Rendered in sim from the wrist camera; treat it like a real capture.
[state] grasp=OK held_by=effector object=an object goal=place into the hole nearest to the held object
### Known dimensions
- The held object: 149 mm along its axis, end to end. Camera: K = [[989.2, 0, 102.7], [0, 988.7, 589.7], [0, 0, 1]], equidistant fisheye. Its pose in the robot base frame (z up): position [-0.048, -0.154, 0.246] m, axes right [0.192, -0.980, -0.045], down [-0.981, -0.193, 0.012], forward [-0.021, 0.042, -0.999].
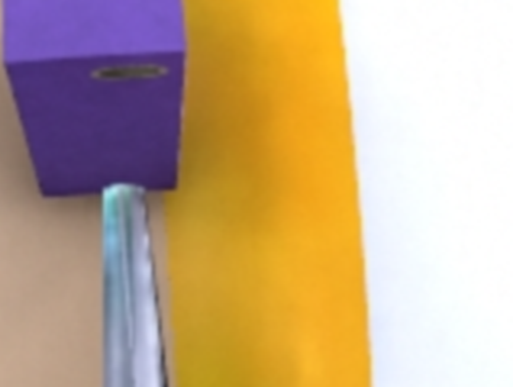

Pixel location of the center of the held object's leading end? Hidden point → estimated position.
(123, 185)
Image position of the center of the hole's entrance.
(129, 72)
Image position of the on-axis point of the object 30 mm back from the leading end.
(132, 337)
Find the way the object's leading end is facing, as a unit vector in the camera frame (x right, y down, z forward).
[-0.05, -0.99, -0.09]
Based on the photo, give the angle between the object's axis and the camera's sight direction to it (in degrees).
72 deg
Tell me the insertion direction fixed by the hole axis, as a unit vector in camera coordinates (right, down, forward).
[-0.05, -1.00, -0.01]
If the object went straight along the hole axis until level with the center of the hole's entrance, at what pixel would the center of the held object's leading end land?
(116, 73)
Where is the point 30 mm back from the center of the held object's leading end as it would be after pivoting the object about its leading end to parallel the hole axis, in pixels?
(132, 335)
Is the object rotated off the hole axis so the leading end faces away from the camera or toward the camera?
toward
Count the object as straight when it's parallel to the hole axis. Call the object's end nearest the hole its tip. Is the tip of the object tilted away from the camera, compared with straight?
No
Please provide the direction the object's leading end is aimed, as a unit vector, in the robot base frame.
[0.97, 0.24, 0.08]
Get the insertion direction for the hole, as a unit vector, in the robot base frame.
[0.97, 0.24, 0.00]
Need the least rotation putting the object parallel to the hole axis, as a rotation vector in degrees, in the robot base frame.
[-1, 5, 0]
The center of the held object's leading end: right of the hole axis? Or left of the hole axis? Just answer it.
left
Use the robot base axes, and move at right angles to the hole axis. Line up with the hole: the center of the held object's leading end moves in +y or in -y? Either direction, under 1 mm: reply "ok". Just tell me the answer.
-y
